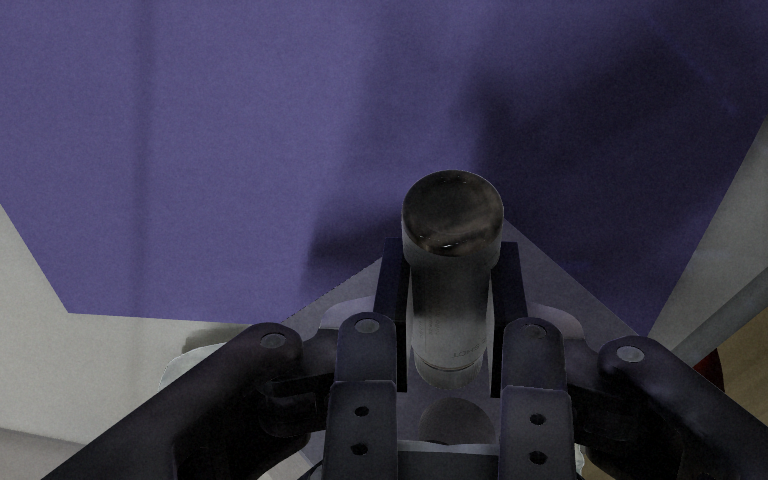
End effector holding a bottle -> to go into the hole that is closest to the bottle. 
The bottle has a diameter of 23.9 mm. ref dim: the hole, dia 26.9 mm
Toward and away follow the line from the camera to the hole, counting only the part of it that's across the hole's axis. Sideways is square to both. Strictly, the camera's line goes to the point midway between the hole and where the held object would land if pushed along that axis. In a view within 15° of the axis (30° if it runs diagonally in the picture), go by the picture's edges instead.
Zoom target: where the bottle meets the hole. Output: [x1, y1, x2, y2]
[210, 30, 660, 480]
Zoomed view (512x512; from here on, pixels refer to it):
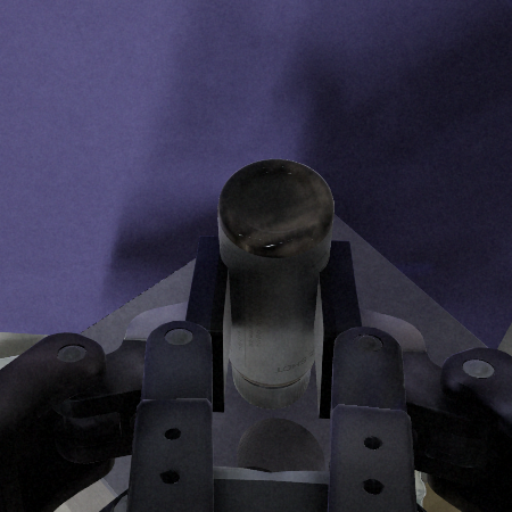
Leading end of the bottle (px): [271, 375]
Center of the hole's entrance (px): [281, 459]
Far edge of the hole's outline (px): [298, 423]
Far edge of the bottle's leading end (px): [286, 344]
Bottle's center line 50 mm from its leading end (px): [273, 274]
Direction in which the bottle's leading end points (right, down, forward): [0.06, 0.59, 0.81]
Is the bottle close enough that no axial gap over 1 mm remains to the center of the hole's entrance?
No
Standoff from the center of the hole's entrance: 31.4 mm
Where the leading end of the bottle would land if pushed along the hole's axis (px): [248, 426]
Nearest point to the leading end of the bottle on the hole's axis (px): [308, 411]
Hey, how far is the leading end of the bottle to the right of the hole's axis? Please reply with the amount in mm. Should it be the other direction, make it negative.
-13.2
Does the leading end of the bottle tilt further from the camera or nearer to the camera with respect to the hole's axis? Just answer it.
Further
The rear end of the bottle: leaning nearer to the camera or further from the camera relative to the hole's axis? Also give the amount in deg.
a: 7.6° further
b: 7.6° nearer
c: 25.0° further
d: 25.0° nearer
b
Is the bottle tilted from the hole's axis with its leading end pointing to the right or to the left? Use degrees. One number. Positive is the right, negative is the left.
9.7
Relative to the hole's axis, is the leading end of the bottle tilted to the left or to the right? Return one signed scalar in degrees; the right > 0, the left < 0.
9.7
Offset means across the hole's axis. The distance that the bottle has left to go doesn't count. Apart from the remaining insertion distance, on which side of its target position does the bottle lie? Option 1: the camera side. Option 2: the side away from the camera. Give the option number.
2
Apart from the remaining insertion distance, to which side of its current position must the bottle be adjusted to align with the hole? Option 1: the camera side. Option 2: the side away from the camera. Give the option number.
1
